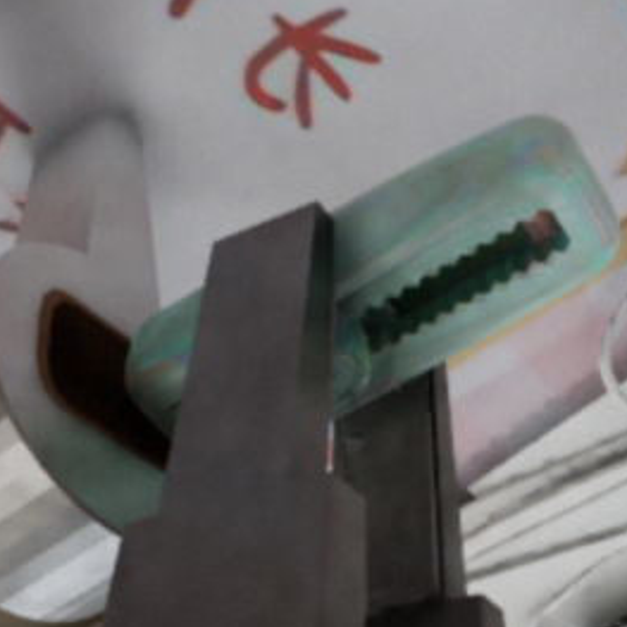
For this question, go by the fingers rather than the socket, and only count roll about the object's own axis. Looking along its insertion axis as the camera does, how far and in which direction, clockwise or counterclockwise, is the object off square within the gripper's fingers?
It's 12° clockwise off square in the fingers.

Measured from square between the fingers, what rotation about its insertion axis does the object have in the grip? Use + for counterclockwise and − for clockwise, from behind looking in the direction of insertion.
-12°

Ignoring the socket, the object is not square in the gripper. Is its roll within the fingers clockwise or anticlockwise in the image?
Clockwise

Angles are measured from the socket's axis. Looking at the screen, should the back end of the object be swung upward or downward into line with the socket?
upward

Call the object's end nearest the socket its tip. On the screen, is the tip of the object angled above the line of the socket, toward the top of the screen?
Yes

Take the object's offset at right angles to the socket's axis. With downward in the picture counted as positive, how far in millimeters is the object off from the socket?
+5 mm

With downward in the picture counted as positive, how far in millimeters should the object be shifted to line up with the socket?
-5 mm

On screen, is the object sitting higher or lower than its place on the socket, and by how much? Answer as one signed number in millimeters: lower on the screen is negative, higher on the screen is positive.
-5 mm

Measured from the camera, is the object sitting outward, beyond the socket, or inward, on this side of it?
Outward

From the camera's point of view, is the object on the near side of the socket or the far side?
The far side.

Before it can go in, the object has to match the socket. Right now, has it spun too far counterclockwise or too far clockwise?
clockwise

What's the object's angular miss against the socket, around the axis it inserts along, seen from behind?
8 degrees clockwise

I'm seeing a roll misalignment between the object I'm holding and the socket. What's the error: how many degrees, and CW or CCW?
8° CW
